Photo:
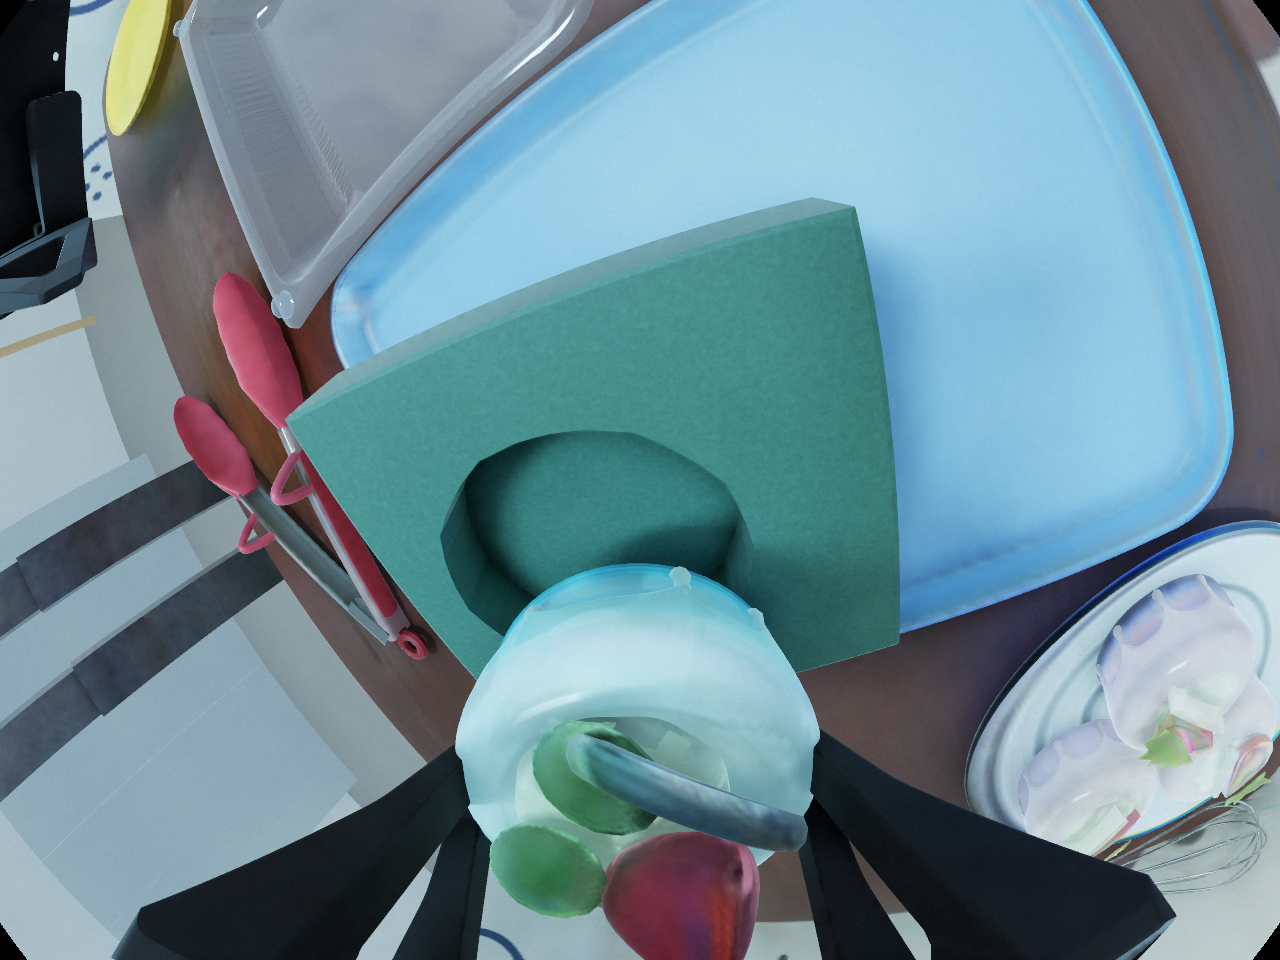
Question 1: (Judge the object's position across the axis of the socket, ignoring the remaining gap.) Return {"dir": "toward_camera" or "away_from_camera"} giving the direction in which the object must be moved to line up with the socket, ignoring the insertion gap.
{"dir": "toward_camera"}
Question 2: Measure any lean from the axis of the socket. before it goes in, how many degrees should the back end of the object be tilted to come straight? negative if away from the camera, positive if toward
-23.2°
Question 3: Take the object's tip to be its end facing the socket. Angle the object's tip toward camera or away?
toward
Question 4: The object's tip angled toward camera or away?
away
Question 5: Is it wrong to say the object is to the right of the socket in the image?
No
